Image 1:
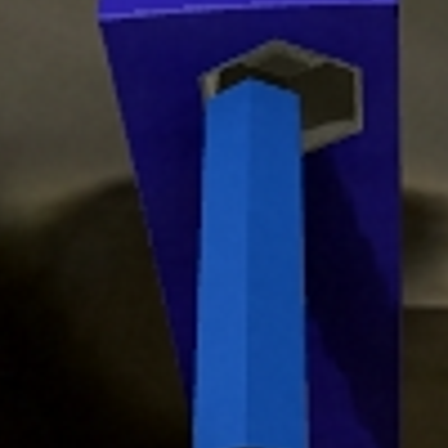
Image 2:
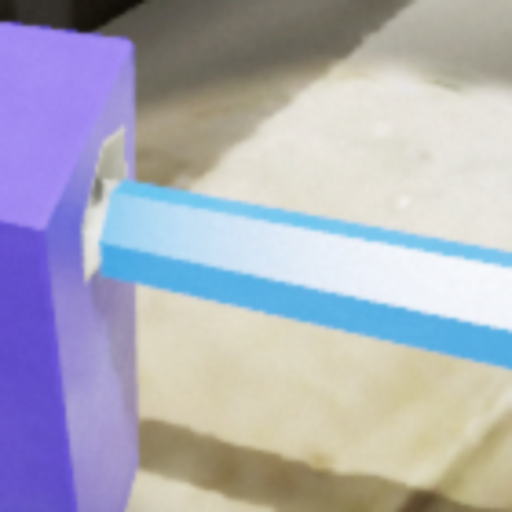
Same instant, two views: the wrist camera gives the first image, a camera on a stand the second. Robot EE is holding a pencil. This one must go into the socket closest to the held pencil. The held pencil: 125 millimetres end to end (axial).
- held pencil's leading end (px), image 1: (254, 115)
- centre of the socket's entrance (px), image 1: (282, 102)
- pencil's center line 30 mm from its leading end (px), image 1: (252, 346)
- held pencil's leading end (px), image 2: (112, 226)
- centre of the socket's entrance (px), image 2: (105, 202)
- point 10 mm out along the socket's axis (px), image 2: (209, 223)
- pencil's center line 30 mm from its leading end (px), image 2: (467, 300)
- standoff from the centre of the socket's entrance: 1.4 mm
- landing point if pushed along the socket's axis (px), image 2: (98, 223)
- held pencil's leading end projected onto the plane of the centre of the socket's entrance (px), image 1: (254, 106)
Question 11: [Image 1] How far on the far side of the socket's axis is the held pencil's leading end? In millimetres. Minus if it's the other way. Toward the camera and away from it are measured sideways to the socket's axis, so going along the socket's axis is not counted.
0.6
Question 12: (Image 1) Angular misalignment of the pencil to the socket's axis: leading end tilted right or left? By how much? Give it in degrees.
0°
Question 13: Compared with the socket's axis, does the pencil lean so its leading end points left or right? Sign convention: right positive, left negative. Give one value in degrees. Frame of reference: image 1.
0
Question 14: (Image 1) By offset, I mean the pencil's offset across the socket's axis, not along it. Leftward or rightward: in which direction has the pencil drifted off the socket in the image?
Leftward
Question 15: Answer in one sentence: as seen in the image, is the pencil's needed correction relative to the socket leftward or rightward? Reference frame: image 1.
Its needed correction is rightward.
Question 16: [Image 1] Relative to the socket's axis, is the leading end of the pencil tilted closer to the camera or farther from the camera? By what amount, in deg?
0°
